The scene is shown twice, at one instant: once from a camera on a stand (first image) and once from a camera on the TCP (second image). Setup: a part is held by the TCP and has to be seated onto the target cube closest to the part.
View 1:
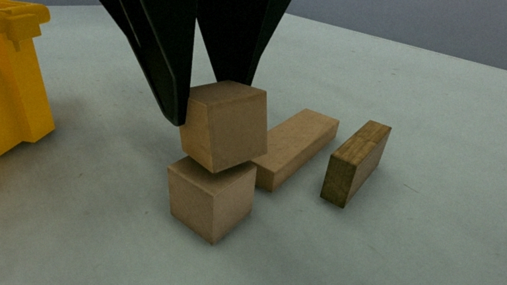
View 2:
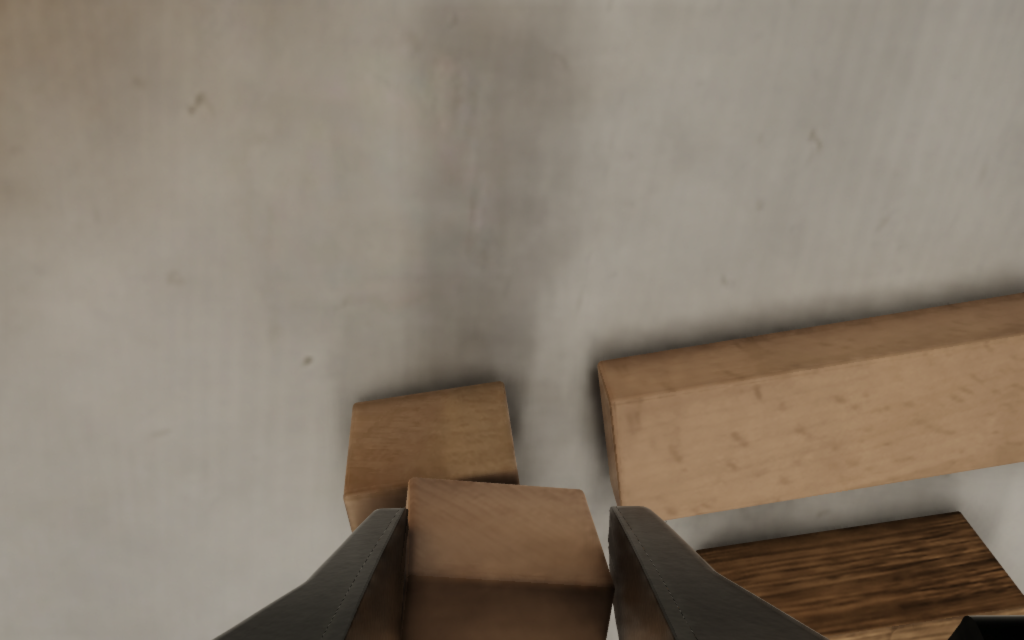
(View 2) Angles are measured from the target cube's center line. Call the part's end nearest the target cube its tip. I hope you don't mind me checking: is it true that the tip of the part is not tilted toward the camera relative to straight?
Yes
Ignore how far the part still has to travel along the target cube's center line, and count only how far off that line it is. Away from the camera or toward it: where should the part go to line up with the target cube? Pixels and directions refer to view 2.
Away from it
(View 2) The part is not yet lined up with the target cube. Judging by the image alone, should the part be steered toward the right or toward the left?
Toward the left
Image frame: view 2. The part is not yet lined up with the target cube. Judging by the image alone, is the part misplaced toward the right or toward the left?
Toward the right
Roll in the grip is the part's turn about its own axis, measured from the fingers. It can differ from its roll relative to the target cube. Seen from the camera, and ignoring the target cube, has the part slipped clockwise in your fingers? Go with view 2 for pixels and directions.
Yes
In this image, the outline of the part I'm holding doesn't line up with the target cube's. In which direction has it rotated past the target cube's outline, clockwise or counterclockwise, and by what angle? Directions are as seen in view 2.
Clockwise, 15°.
